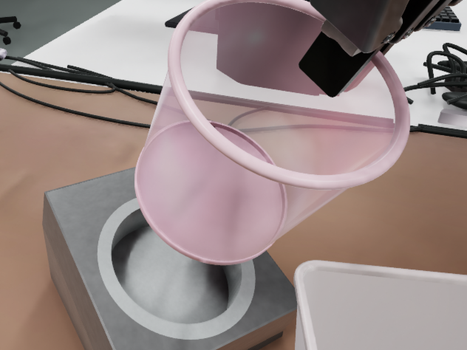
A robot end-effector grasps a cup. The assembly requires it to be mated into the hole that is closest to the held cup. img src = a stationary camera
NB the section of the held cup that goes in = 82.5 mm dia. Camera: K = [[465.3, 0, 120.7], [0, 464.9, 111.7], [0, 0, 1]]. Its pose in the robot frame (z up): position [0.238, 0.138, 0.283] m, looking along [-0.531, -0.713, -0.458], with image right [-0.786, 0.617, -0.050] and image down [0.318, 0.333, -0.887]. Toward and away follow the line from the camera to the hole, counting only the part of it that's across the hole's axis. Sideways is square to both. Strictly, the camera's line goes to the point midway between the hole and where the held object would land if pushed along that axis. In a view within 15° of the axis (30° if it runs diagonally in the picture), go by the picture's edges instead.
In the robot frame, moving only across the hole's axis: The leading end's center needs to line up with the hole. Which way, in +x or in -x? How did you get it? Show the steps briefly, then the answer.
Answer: Move right ≈ -1.8 mm, along [-0.46, 0.84, -0.28]
Move away from the camera ≈ -0.4 mm, along [-0.89, -0.44, 0.14]
x: -1.8 × -0.46 + -0.4 × -0.89 = 1.2 mm
Answer: +x
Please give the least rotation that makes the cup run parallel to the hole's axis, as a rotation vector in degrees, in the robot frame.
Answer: [11, -8, 3]
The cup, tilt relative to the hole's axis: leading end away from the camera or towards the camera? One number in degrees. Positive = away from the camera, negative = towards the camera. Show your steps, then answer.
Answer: Leading end at (210, 187)
50 mm back along its center line: (244, 140)
If it were straight, that would be at (239, 119)
The difference has a component of 14.5 px towards the camera
At about 1.38 px/mm, that's 14.5 / 1.38 = 10.5 mm
Its tail end leans asin(10.5 / 50) = 12° that way, so its leading end points away from the camera
Answer: 12
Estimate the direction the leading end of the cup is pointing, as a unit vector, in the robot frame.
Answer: [-0.14, -0.49, -0.86]
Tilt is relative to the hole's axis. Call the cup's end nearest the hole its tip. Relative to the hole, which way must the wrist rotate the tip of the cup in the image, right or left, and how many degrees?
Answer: Right, 6 degrees
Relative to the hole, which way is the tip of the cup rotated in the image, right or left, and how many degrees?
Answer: Left, 6 degrees
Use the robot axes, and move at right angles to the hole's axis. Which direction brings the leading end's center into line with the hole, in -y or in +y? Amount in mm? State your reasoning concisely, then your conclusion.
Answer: Move right ≈ -1.8 mm, along [-0.46, 0.84, -0.28]
Move away from the camera ≈ -0.4 mm, along [-0.89, -0.44, 0.14]
y: -1.8 × 0.84 + -0.4 × -0.44 = -1.3 mm
Answer: -y, 1.3 mm
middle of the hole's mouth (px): (176, 257)
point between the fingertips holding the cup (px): (325, 77)
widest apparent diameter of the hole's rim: 137 px
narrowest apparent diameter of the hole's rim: 112 px
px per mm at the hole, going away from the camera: 1.3
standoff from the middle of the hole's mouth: 70.9 mm
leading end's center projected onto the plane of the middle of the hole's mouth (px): (179, 258)
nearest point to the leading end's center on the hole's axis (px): (206, 186)
